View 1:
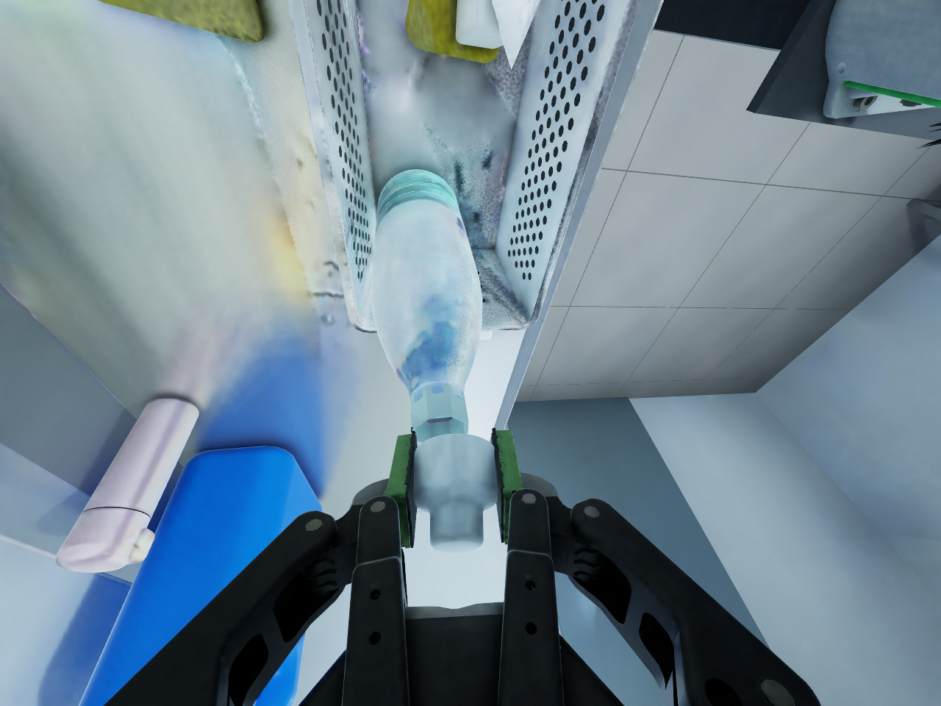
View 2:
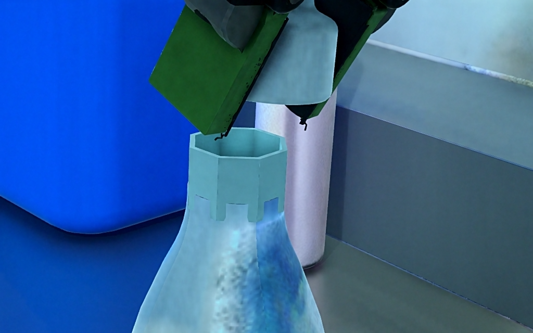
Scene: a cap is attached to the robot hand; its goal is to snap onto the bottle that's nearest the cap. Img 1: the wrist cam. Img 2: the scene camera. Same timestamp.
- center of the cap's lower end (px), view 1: [455, 452]
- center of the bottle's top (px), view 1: [440, 431]
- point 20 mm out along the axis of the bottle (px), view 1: [444, 470]
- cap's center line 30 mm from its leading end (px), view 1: [456, 528]
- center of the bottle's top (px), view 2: [238, 142]
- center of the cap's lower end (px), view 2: [265, 91]
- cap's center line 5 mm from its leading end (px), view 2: [267, 73]
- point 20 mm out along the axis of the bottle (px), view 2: [241, 73]
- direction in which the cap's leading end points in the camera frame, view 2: [-0.10, 0.96, 0.26]
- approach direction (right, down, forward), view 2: [-0.05, 0.94, 0.35]
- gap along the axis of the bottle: 19 mm
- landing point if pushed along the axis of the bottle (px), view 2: [261, 158]
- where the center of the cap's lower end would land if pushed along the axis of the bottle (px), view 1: [450, 415]
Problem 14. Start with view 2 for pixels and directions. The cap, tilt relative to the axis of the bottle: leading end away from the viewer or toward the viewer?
toward
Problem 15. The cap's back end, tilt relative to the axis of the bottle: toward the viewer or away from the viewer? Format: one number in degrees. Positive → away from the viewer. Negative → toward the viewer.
5.2
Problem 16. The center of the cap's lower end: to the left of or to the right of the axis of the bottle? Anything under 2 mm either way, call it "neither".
right
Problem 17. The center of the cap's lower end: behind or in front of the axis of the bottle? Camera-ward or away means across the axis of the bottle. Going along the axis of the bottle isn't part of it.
in front
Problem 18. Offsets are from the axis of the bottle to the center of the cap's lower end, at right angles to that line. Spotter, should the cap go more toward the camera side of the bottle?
No
